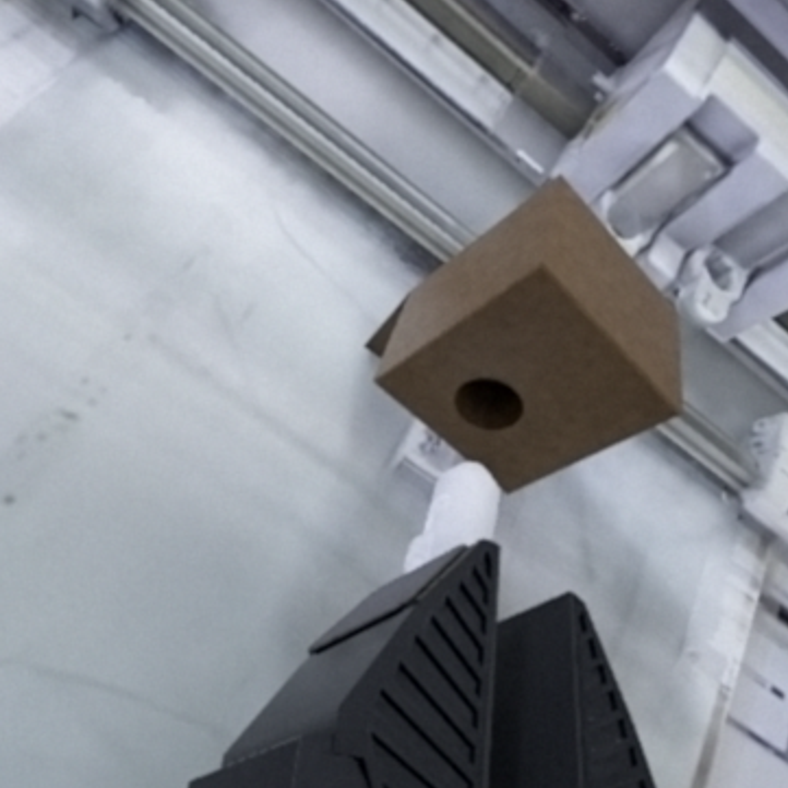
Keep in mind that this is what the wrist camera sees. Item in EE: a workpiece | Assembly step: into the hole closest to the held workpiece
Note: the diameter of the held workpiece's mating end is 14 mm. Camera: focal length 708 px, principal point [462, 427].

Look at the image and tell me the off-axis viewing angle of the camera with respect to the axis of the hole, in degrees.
44
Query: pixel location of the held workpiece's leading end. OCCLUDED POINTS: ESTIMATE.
[472, 469]
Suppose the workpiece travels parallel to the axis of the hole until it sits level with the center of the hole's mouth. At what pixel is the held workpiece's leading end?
[483, 423]
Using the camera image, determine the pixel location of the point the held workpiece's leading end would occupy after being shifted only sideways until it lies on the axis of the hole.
[477, 451]
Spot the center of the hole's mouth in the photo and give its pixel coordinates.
[488, 405]
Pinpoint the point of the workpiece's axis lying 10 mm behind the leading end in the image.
[464, 508]
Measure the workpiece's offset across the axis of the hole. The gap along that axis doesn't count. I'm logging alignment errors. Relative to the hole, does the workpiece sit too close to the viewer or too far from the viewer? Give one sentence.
It sits too far from the viewer.
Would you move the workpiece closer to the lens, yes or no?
Yes
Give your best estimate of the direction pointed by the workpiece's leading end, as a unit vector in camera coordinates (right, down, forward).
[0.19, -0.79, 0.59]
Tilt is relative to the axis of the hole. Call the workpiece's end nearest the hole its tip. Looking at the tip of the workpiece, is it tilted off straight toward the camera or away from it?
Toward
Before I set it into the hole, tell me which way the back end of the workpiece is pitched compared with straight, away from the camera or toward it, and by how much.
Away from the camera by 8°
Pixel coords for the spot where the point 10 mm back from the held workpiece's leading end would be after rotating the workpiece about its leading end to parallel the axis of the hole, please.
[464, 504]
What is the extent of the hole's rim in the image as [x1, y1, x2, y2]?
[453, 378, 523, 430]
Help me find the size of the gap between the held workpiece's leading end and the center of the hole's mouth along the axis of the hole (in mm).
14.7
